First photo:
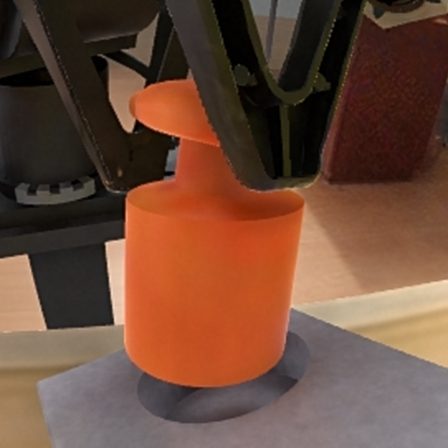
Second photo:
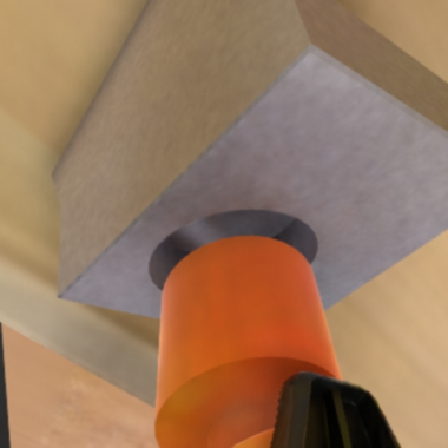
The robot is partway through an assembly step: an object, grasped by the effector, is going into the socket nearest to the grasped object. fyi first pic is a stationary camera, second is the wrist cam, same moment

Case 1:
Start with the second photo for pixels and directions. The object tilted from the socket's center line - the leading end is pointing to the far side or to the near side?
far side
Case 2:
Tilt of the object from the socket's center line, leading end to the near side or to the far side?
far side
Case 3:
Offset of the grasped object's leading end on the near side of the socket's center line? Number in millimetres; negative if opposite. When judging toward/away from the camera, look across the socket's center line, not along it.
-2
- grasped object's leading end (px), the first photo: (204, 338)
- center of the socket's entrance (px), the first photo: (222, 367)
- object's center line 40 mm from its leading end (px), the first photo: (208, 144)
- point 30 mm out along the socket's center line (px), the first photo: (185, 234)
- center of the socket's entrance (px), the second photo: (235, 261)
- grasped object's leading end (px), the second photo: (239, 295)
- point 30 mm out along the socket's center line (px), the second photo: (260, 397)
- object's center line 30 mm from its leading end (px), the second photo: (261, 421)
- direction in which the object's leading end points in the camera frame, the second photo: [-0.15, -0.54, 0.83]
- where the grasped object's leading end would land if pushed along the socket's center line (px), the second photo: (234, 266)
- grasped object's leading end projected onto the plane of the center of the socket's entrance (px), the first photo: (213, 367)
